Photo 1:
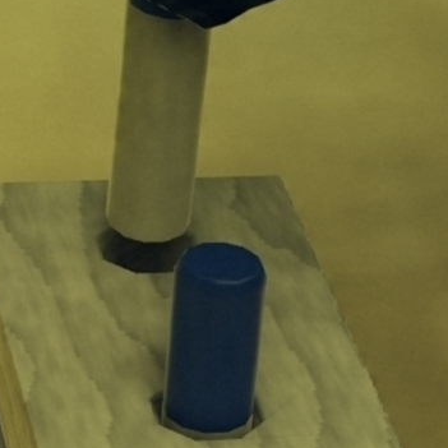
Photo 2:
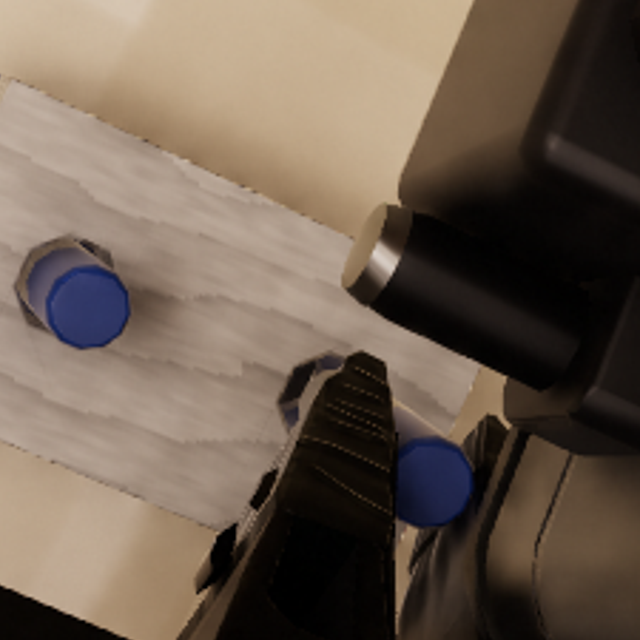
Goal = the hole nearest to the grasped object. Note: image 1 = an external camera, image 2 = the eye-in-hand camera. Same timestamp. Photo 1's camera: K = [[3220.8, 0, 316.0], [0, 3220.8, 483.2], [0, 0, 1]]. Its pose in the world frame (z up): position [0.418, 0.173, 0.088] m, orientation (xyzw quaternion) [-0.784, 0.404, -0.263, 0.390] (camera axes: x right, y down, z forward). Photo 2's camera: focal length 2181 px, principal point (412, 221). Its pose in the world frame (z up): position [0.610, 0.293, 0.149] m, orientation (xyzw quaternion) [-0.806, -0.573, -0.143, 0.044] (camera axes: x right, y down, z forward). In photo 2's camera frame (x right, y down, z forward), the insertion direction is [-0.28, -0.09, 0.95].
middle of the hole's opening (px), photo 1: (148, 246)
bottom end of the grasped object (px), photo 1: (147, 220)
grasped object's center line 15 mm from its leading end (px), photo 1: (160, 99)
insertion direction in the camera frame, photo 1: [-0.10, 0.82, 0.56]
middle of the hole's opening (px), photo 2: (327, 403)
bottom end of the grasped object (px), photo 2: (337, 407)
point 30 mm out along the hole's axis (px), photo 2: (401, 455)
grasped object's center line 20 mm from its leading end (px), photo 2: (375, 439)
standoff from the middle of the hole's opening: 3 mm
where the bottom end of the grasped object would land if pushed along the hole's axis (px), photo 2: (330, 403)
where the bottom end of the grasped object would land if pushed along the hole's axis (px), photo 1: (145, 244)
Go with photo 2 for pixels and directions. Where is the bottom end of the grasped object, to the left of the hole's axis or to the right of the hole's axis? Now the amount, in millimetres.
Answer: 0 mm
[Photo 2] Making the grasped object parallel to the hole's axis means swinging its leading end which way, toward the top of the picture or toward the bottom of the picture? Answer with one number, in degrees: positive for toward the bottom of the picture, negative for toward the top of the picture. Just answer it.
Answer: -1
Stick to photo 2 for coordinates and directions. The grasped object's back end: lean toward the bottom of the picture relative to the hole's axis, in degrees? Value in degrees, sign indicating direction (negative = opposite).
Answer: -1
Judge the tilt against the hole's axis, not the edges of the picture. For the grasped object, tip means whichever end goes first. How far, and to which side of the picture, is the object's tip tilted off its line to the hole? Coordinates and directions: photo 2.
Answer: 3° to the right
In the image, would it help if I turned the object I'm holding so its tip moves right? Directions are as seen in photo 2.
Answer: No
